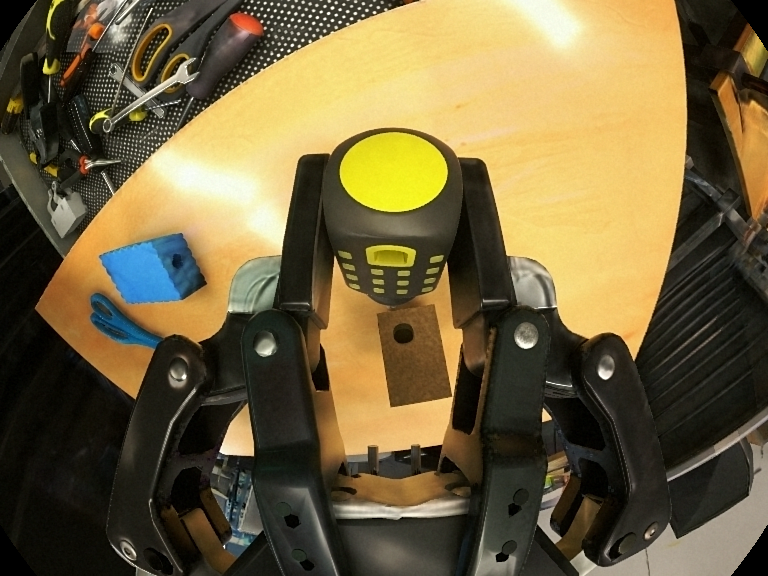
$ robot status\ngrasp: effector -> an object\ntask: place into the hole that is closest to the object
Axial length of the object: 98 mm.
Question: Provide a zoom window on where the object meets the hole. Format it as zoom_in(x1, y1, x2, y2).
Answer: zoom_in(350, 270, 450, 370)
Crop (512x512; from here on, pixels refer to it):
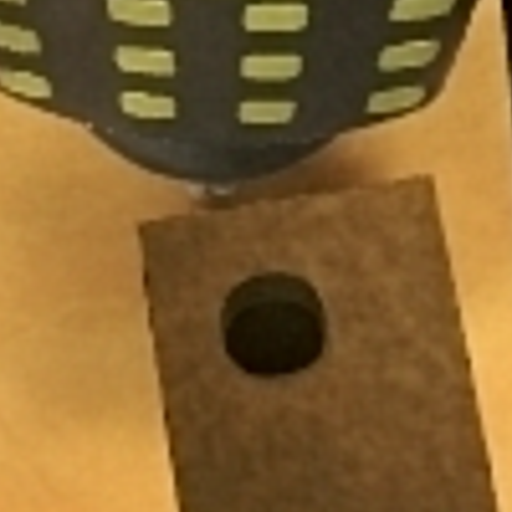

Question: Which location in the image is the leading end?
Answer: (210, 184)

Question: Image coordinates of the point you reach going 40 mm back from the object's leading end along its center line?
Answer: (216, 25)

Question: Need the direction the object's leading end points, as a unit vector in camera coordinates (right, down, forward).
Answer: [0.01, 0.33, 0.94]

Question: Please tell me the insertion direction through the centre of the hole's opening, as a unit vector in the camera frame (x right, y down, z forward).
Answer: [0.07, 0.36, 0.93]

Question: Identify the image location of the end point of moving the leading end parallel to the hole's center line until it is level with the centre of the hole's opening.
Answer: (223, 259)

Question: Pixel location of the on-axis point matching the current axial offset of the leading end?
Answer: (270, 260)

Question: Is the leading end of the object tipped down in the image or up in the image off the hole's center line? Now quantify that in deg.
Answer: up, 1.7°

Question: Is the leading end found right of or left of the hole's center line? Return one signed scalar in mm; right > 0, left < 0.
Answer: -5.5

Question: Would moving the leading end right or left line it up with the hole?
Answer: right

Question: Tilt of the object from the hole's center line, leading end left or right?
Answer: left

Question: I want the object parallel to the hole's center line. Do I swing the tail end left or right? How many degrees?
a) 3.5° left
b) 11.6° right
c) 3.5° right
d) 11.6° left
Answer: a

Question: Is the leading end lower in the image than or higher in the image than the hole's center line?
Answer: higher

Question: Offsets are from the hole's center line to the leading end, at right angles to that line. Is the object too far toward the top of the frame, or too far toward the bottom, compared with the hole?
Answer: Too far toward the top
